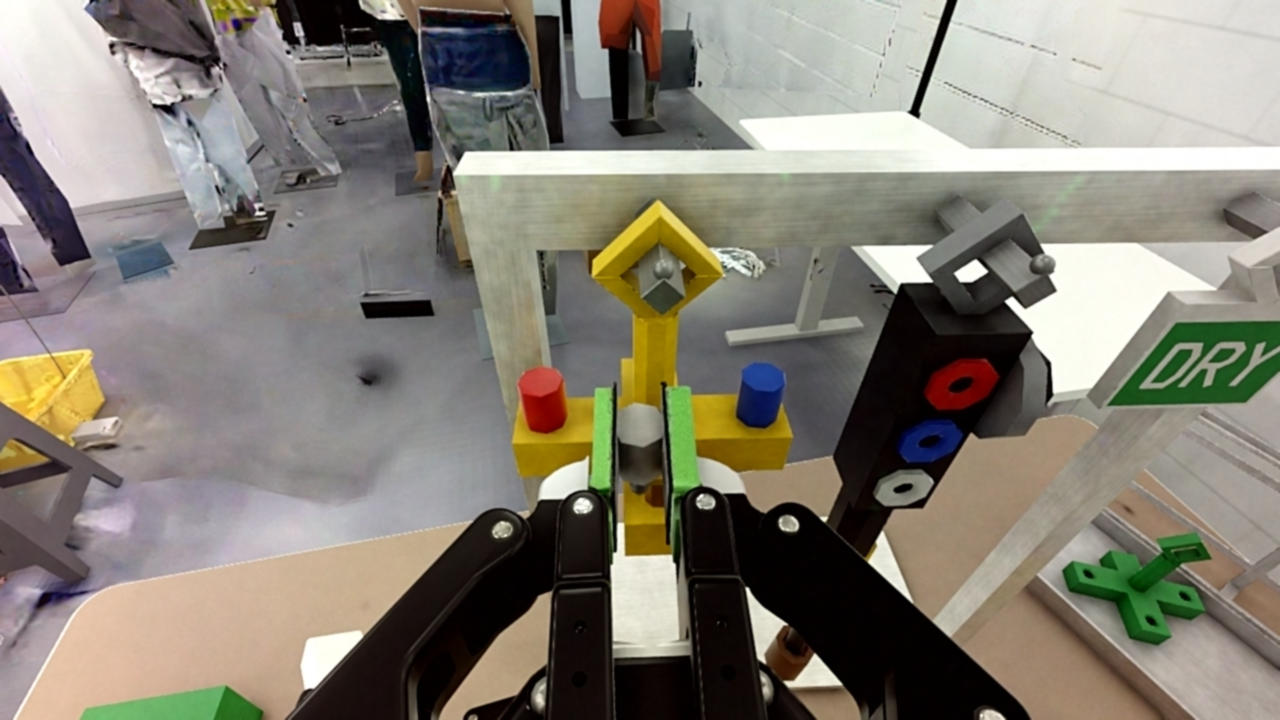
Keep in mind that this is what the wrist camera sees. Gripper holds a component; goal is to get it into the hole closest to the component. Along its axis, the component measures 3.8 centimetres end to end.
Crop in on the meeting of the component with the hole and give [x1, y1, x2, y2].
[580, 430, 700, 550]
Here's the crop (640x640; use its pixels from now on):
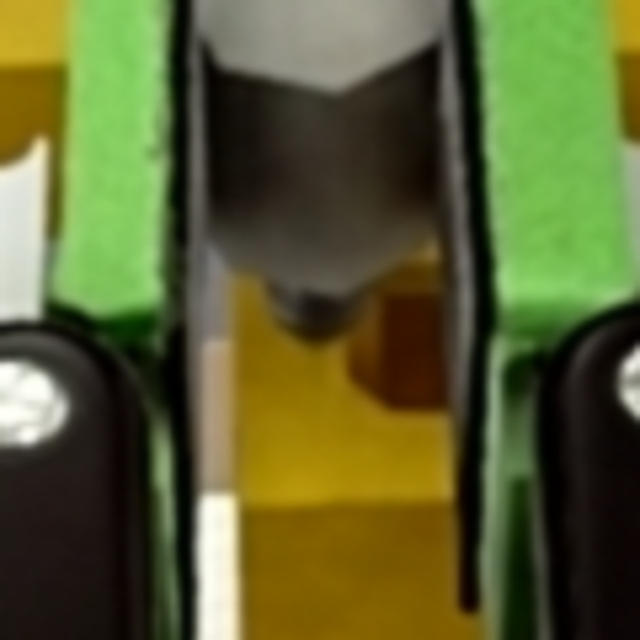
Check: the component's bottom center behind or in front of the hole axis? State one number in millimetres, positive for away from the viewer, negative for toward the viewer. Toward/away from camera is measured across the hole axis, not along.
-0.3
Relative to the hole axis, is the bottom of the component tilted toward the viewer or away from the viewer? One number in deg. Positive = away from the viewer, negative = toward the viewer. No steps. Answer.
+4.0
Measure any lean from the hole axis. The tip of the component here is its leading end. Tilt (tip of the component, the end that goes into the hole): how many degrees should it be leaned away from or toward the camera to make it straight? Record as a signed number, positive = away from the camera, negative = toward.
-4.0°
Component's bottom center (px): (317, 326)
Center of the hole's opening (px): (414, 338)
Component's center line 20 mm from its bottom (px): (316, 150)
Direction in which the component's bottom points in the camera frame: [0.00, 0.70, 0.71]
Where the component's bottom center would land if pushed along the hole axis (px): (317, 338)
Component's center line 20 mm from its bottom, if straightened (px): (320, 132)
